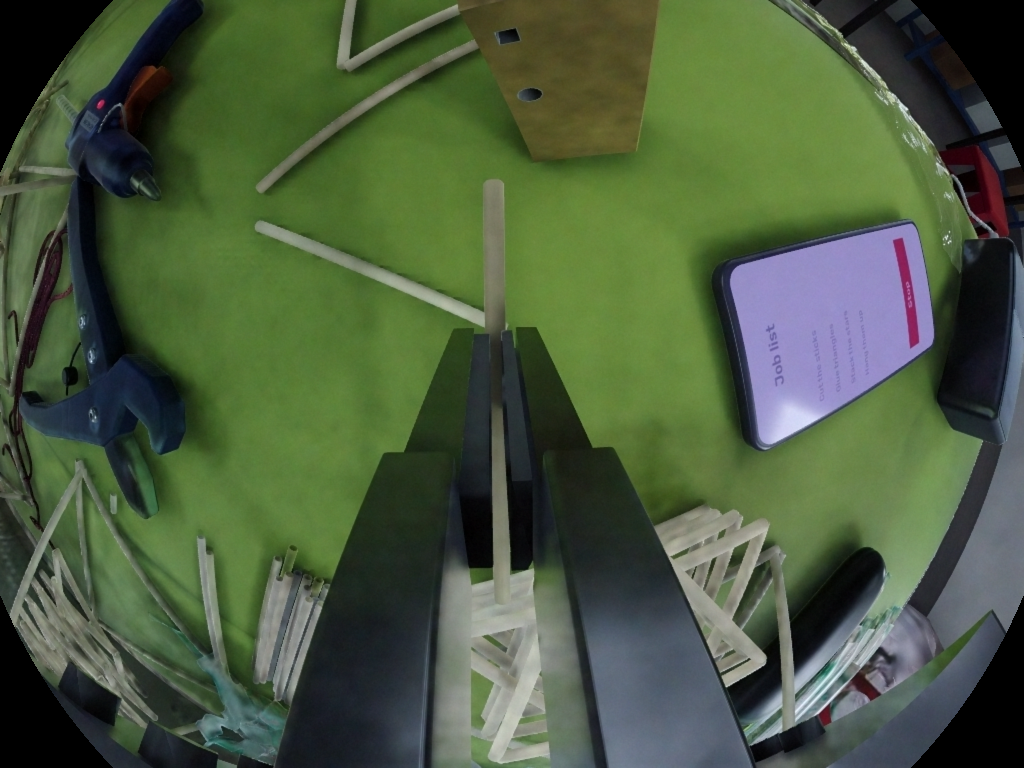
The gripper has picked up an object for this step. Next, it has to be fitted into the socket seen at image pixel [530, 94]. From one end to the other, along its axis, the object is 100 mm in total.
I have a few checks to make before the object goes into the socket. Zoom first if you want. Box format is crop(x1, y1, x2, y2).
crop(290, 20, 650, 380)
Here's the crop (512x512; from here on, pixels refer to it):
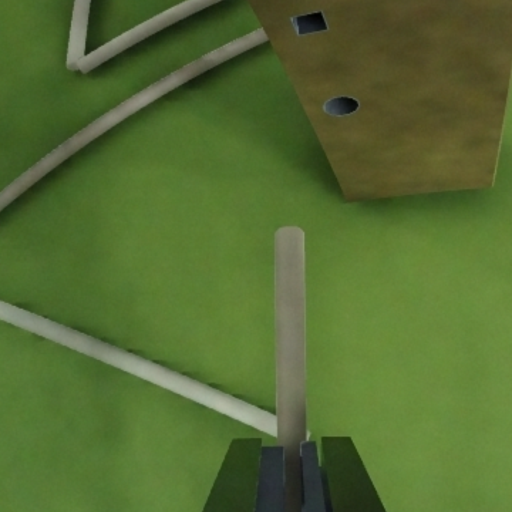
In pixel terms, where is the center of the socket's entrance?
(341,106)
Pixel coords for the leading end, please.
(289,229)
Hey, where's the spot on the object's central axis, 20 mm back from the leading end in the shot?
(290,364)
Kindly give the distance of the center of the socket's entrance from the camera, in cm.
9.9 cm
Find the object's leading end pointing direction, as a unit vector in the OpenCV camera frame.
[-0.01, -0.98, -0.19]
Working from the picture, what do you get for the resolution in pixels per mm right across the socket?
6.0
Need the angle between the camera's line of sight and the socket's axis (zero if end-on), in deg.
55
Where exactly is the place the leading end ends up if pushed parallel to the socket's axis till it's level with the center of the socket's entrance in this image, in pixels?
(275,93)
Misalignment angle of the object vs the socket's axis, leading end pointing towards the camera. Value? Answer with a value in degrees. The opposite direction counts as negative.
3
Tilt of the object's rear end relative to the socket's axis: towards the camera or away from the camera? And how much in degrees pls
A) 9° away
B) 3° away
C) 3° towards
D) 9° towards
B
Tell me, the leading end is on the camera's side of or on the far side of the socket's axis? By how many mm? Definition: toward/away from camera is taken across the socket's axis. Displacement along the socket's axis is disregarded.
6 mm to the camera's side
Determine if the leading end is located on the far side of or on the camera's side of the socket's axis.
camera's side
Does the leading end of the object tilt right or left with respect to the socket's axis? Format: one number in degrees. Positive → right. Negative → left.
5
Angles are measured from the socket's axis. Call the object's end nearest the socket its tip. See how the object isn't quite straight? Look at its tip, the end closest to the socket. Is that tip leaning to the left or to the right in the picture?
Right
